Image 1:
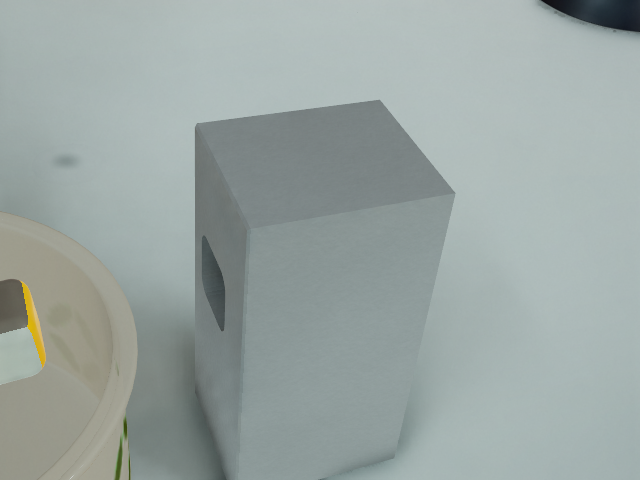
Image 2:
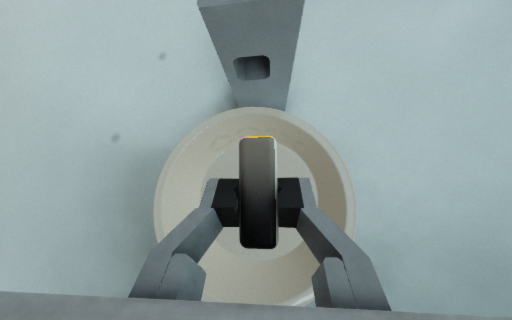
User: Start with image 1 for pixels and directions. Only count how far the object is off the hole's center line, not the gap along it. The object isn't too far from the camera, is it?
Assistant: No, it isn't.
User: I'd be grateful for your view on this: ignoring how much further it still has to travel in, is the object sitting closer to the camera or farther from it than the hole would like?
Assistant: closer
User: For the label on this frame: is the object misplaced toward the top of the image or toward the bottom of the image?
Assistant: Bottom
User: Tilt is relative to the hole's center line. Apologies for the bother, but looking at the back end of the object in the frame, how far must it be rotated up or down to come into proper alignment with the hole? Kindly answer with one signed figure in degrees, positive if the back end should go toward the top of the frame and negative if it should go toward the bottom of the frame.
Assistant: +3°
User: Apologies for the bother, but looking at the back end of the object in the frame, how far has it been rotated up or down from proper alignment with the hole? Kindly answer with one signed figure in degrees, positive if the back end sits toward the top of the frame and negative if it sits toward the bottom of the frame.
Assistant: -3°
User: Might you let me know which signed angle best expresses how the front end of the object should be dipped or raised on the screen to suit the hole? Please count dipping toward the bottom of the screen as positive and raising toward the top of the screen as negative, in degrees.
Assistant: +3°
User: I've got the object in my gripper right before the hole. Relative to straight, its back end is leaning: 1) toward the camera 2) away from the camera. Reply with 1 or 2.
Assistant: 2
